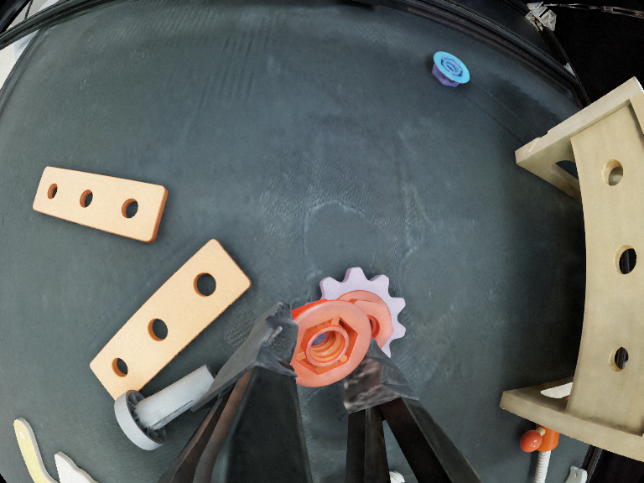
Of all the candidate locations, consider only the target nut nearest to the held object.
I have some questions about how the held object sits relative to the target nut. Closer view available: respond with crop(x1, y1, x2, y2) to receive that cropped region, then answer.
crop(150, 163, 470, 483)
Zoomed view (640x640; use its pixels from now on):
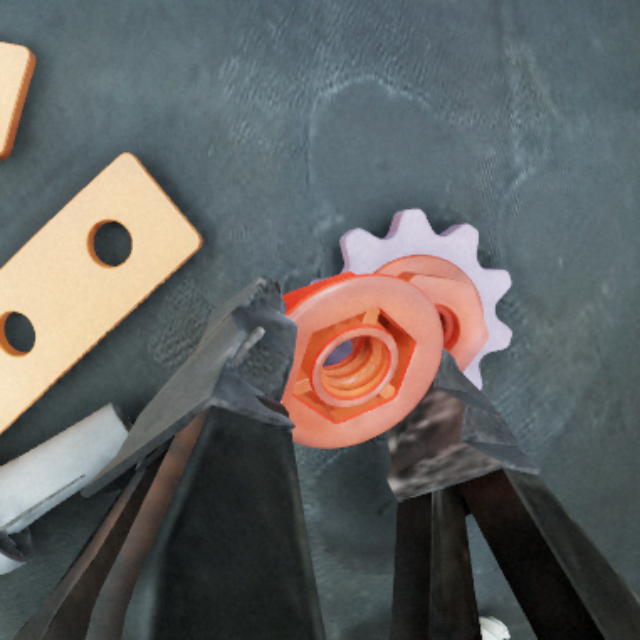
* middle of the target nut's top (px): [434, 331]
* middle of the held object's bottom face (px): [329, 336]
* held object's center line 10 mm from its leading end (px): [351, 362]
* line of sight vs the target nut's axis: 21 deg
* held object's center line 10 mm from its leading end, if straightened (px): [337, 346]

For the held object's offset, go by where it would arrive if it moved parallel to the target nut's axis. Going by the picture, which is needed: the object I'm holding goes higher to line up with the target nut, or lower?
lower

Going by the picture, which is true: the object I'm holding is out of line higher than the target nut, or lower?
higher

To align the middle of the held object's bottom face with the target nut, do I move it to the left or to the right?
right

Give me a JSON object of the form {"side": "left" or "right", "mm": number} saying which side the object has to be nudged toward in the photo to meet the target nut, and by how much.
{"side": "right", "mm": 25.8}

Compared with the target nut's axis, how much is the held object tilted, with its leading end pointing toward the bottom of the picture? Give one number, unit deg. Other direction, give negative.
-19
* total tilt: 24 deg
